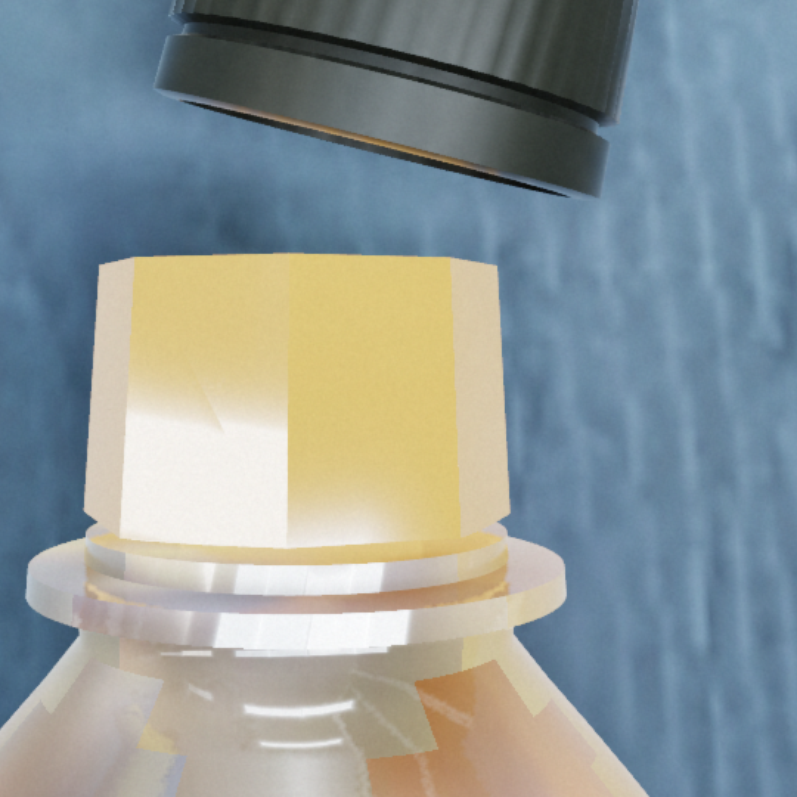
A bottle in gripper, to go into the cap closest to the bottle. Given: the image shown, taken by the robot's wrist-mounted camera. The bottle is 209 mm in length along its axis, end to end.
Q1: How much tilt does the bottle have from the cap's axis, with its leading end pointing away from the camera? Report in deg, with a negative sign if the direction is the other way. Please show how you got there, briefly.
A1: If it were straight, the bottle would be seen about 94° from end-on
It's seen about 87° from end-on
Its tail end leans 94 - 87 = 7° nearer to the camera, so its leading end points further from the camera
Answer: 7

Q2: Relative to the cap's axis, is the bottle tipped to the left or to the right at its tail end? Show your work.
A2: Leading end at [297, 263]
20 mm back along its center line: [297, 648]
If it were straight, that would be at [214, 623]
The difference has a component of 86.4 px to the right
At about 18.0 px/mm, that's 86.4 / 18.0 = 4.8 mm
Its tail end leans asin(4.8 / 20) = 14° that way, so its leading end points to the left
Answer: Right
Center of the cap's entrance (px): [371, 147]
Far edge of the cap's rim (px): [367, 150]
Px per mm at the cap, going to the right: 15.7
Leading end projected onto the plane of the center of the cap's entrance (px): [327, 136]
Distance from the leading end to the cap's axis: 3.6 mm
